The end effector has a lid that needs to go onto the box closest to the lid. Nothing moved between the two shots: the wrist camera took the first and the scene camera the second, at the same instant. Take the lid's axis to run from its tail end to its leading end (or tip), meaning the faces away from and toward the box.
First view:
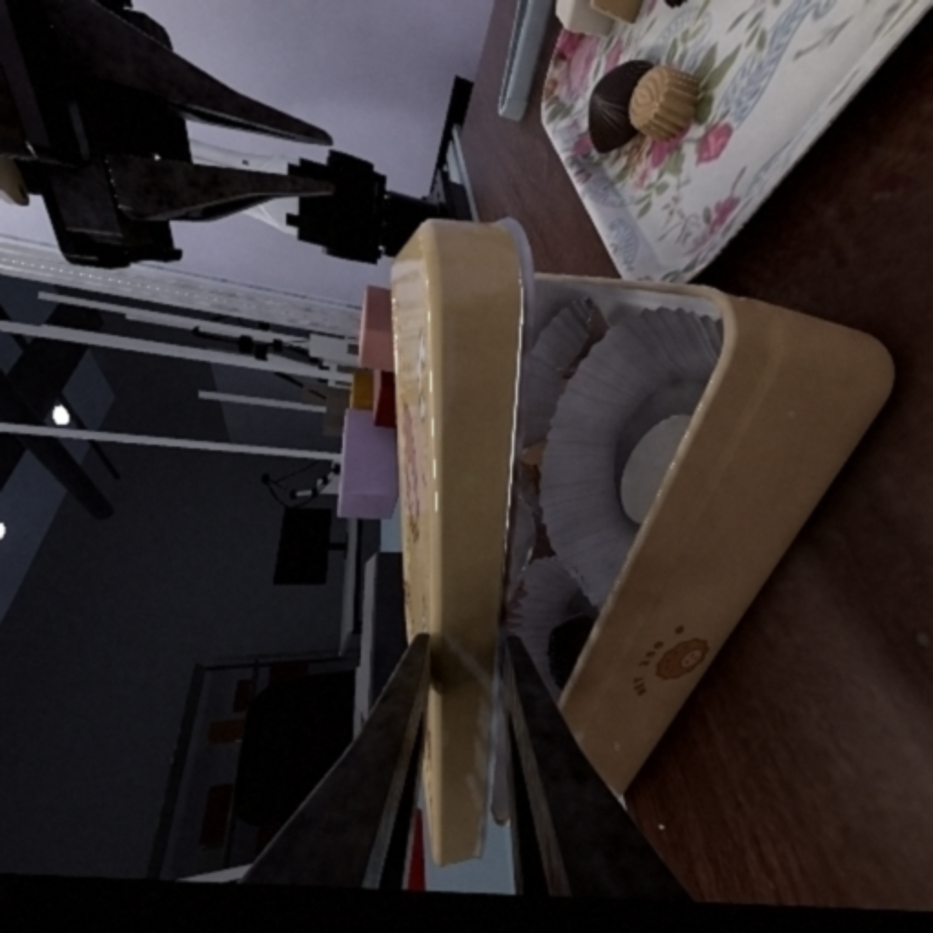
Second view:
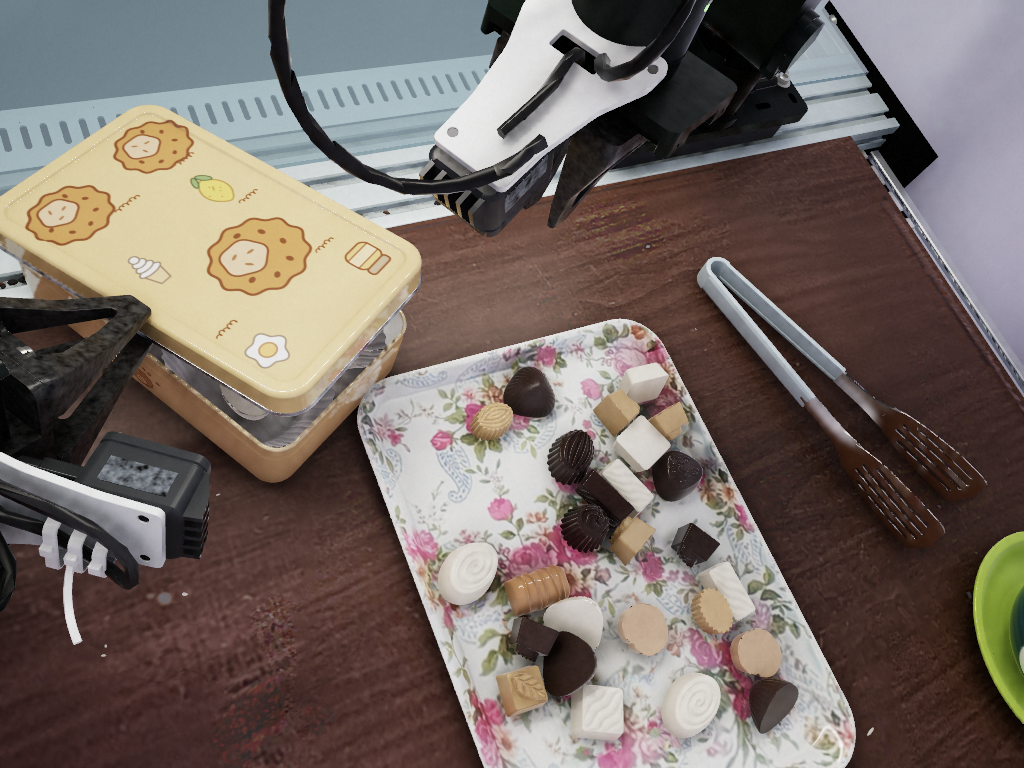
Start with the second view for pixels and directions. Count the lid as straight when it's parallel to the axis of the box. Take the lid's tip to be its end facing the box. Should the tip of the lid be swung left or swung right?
It should be swung left.

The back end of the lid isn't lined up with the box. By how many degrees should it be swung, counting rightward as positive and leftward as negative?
+5.8°

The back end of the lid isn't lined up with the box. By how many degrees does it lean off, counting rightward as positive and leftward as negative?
-5.8°

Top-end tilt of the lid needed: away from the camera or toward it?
The top end needs tilting 8.6° toward the camera.

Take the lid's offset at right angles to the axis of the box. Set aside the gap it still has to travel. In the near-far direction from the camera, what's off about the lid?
It's too far from the camera.

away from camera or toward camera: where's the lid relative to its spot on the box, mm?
away from camera, 1 mm

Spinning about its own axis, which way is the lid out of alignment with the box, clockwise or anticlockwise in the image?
It's out anticlockwise.

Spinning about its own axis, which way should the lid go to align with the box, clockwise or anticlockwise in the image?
It should go clockwise.

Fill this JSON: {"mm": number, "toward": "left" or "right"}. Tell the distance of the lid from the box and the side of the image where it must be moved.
{"mm": 1, "toward": "right"}

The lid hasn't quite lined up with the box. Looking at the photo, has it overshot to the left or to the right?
It has overshot to the left.

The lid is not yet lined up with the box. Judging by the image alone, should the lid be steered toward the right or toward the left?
Toward the right
